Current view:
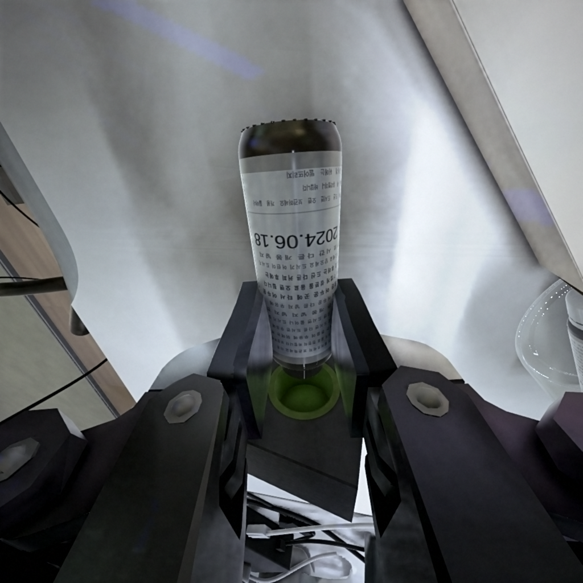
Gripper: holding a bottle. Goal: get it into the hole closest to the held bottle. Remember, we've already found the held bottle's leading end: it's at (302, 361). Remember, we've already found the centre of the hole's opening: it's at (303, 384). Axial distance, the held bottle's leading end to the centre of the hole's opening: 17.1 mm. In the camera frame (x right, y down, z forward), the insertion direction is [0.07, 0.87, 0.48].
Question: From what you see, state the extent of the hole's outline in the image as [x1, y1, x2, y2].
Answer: [274, 361, 333, 412]

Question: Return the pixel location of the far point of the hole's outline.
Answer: (302, 361)

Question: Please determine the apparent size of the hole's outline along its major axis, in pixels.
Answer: 59

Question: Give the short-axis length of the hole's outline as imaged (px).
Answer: 50

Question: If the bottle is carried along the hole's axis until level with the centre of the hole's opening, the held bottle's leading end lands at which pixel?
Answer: (303, 390)

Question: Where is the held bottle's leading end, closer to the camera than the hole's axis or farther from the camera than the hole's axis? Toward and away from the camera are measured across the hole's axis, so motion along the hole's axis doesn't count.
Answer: closer
